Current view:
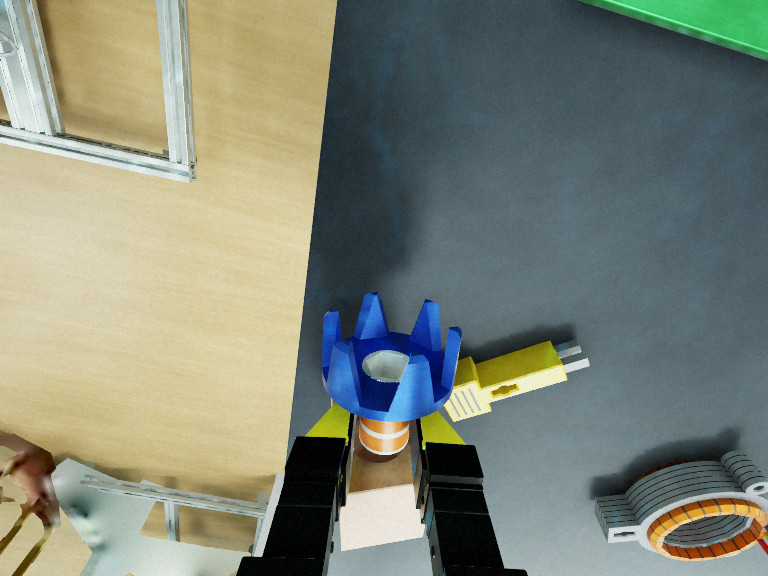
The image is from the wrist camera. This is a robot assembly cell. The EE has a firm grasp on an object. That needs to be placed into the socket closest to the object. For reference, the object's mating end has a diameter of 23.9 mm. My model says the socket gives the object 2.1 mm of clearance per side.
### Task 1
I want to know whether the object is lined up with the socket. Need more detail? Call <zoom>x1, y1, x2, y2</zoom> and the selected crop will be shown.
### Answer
<zoom>260, 290, 480, 510</zoom>
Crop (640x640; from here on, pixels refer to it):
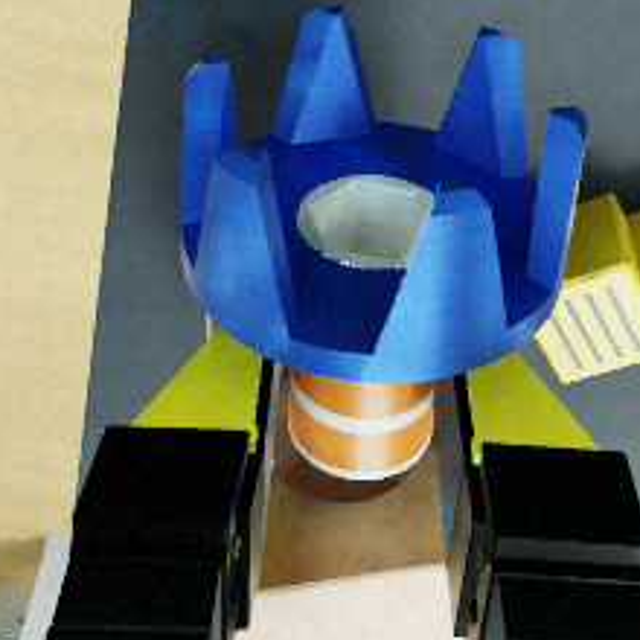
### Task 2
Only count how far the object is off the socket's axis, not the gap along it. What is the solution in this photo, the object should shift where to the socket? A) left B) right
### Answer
A
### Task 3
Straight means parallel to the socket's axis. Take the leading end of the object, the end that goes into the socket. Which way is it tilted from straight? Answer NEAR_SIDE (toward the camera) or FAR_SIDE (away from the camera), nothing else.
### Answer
NEAR_SIDE
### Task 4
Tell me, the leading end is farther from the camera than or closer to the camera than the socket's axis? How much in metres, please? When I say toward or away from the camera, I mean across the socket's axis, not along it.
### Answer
0.002 m closer
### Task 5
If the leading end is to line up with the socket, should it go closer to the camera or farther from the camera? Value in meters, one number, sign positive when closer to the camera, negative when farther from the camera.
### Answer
-0.002
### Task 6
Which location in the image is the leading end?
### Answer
[360, 422]
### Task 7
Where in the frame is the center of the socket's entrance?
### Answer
[342, 427]
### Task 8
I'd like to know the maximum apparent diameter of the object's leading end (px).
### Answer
143
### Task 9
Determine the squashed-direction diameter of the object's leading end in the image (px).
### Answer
109
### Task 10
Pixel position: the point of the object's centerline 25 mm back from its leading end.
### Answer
[368, 303]
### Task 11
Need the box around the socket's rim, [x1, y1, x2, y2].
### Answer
[260, 359, 424, 503]
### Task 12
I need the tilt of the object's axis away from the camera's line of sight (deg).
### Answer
44
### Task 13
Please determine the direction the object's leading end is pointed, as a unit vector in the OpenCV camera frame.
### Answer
[-0.05, 0.91, 0.41]
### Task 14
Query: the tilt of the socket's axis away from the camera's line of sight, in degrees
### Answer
36
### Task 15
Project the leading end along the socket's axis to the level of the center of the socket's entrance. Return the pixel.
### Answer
[359, 438]
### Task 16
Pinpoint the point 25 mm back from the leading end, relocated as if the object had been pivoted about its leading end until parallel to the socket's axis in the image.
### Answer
[367, 320]
